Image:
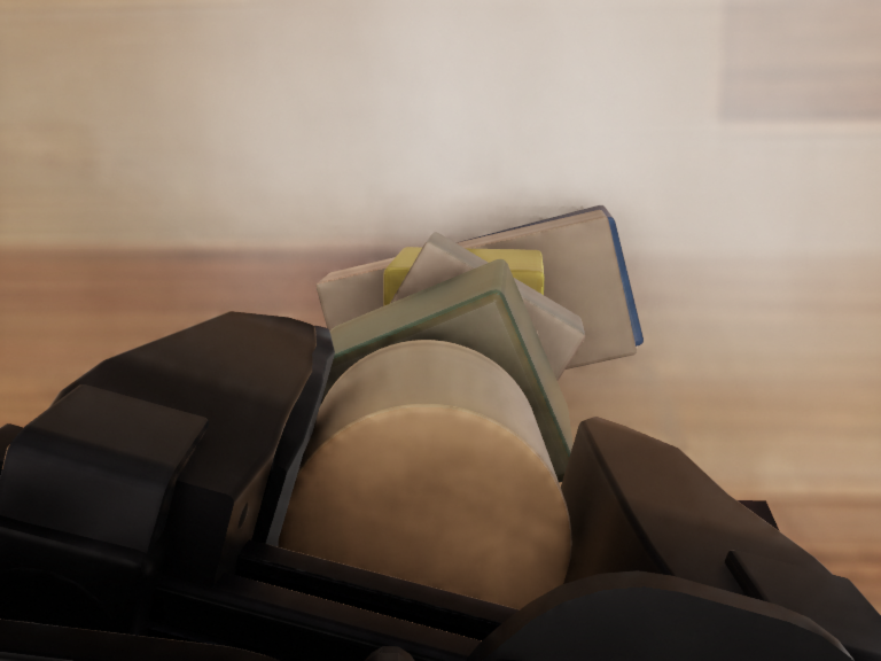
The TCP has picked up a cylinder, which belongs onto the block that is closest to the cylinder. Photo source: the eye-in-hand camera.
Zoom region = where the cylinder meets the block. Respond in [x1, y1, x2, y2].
[220, 160, 690, 630]
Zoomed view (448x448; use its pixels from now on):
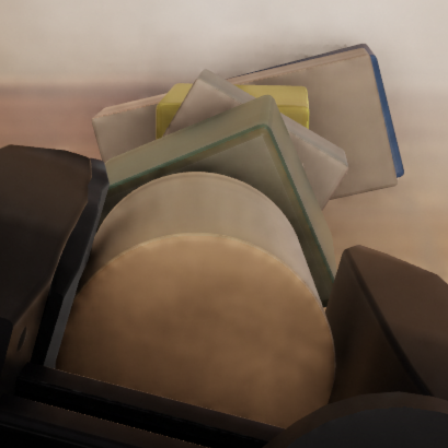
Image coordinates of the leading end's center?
(196, 276)
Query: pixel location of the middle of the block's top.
(203, 254)
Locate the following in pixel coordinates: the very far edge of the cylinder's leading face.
(167, 375)
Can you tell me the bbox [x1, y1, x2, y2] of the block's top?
[62, 122, 344, 378]
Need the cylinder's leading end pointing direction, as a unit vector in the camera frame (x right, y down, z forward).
[-0.01, -0.19, 0.98]
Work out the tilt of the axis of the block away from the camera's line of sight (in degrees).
18
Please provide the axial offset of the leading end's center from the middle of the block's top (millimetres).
9
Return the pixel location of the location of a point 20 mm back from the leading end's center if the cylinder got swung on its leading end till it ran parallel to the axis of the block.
(178, 334)
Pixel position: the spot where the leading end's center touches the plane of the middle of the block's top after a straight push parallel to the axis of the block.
(202, 257)
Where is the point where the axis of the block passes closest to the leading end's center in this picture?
(197, 274)
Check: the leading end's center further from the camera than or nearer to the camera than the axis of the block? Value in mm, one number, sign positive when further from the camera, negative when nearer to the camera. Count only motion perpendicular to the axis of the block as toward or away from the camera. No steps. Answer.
0
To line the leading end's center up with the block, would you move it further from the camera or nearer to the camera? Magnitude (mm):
0 mm
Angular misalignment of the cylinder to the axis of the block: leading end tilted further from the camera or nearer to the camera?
further
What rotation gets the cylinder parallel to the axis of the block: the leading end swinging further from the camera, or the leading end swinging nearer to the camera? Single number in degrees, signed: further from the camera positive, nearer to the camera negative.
-2
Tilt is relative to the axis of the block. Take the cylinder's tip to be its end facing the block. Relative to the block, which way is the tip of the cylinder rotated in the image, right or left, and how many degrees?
Left, 5 degrees
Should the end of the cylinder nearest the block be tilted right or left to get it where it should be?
right
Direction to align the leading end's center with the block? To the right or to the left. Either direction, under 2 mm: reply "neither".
neither
